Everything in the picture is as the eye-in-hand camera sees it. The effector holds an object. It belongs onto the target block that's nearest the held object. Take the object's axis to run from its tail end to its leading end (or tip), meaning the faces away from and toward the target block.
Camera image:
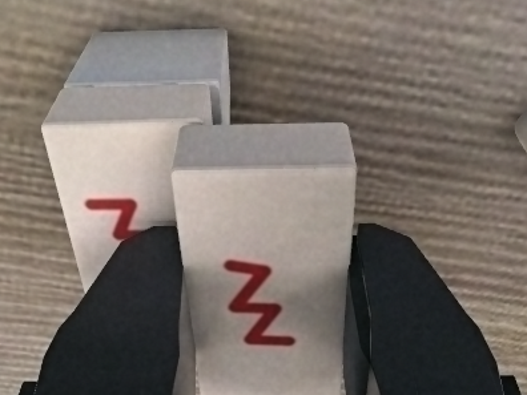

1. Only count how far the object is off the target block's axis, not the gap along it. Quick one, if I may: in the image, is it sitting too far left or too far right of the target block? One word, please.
right
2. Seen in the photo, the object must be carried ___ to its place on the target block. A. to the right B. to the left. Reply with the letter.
B
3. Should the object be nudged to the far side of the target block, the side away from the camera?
Yes
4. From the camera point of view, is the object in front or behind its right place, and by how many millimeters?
In front, 3.8 mm
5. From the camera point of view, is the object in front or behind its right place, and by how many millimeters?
In front, 3.8 mm
